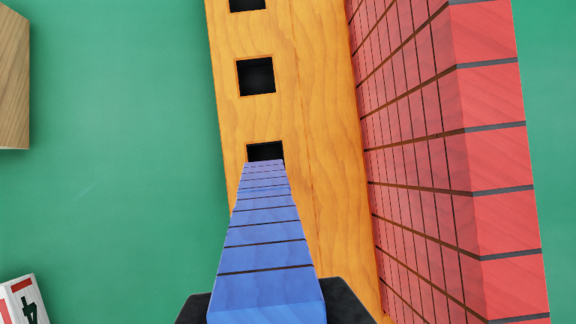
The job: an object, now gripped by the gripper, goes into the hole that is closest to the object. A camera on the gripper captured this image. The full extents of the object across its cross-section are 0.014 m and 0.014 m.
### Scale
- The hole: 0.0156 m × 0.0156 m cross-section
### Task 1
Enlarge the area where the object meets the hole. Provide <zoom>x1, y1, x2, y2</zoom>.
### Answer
<zoom>180, 110, 310, 240</zoom>
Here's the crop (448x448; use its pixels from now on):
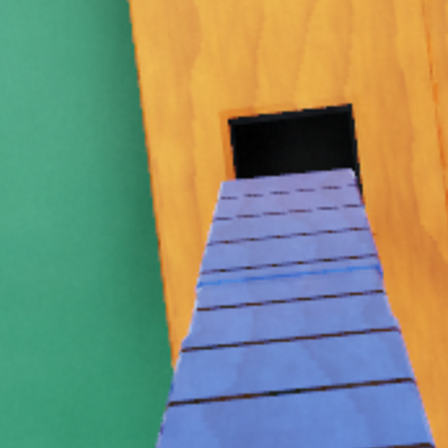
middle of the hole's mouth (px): (297, 172)
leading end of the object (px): (293, 240)
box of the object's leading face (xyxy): [220, 168, 365, 311]
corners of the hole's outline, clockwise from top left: (223, 114), (355, 98), (371, 231), (239, 247)
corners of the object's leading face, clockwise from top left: (220, 181), (353, 168), (365, 298), (234, 311)
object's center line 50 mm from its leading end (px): (296, 337)
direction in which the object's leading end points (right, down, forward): [-0.05, -0.12, 0.99]
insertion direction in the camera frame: [-0.04, 0.02, 1.00]
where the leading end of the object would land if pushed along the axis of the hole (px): (294, 235)
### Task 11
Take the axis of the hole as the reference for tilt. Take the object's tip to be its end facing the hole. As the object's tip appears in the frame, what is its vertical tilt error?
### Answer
Tip tilted up
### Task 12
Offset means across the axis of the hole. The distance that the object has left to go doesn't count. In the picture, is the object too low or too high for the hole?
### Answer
It's too low in the picture.
